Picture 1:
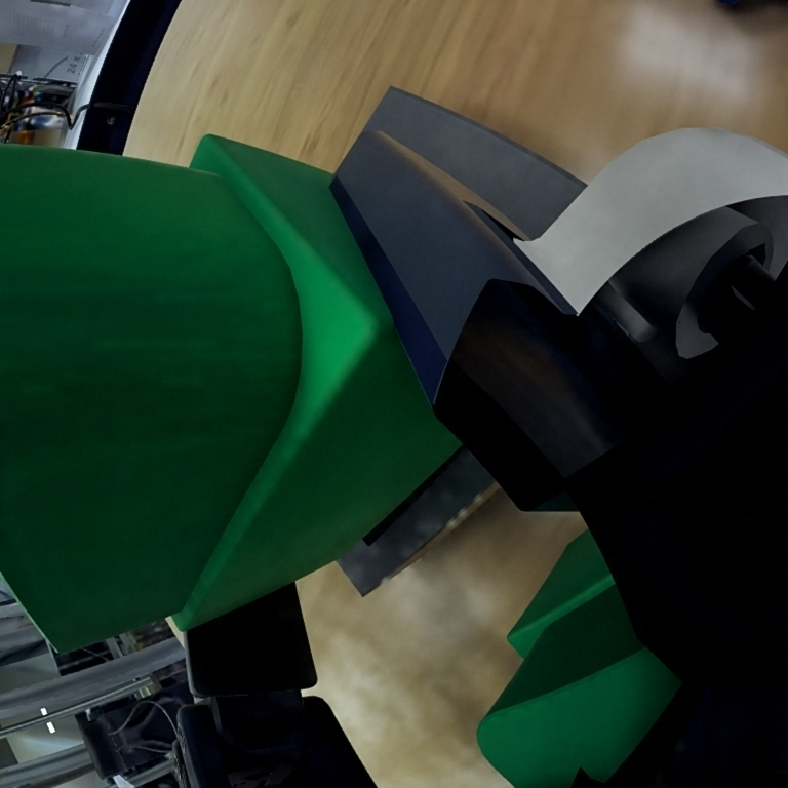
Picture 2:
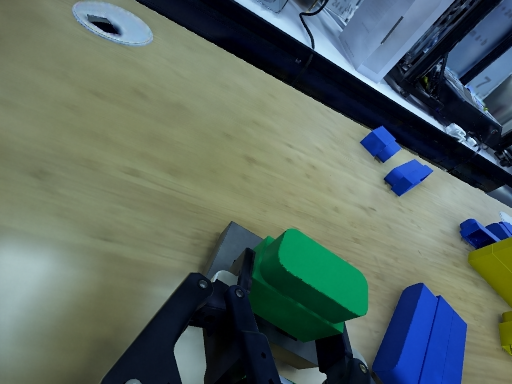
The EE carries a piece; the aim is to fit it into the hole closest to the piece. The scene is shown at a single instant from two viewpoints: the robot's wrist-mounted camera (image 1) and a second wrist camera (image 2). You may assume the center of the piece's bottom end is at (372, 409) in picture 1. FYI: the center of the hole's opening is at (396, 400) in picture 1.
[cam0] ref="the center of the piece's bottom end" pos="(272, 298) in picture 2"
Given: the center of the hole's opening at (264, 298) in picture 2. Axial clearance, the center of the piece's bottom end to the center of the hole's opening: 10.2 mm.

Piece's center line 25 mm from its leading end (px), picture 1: (250, 433)
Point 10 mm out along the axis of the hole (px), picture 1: (363, 407)
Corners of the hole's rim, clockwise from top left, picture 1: (431, 216), (568, 328), (368, 547), (293, 443)
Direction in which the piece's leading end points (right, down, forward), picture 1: [0.61, -0.10, 0.79]
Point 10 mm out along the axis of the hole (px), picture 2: (271, 295)
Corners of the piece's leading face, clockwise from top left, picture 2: (243, 257), (311, 300), (304, 343), (225, 296)
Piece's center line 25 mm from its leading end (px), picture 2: (292, 288)
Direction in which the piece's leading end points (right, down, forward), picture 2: [-0.46, 0.55, 0.69]
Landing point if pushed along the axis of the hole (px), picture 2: (265, 302)
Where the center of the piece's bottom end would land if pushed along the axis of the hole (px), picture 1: (406, 402)
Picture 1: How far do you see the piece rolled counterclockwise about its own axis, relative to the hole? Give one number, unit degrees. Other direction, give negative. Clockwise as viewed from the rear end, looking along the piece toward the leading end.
-3
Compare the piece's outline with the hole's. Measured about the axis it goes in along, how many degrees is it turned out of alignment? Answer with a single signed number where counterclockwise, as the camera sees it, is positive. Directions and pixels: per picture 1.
-3 degrees
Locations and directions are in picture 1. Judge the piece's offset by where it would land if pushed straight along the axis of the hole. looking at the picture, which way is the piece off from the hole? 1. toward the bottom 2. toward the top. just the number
1
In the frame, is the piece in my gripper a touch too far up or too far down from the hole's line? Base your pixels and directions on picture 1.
down
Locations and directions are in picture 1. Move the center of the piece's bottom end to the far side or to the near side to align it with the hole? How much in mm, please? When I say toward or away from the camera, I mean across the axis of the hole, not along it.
2.1 mm to the far side
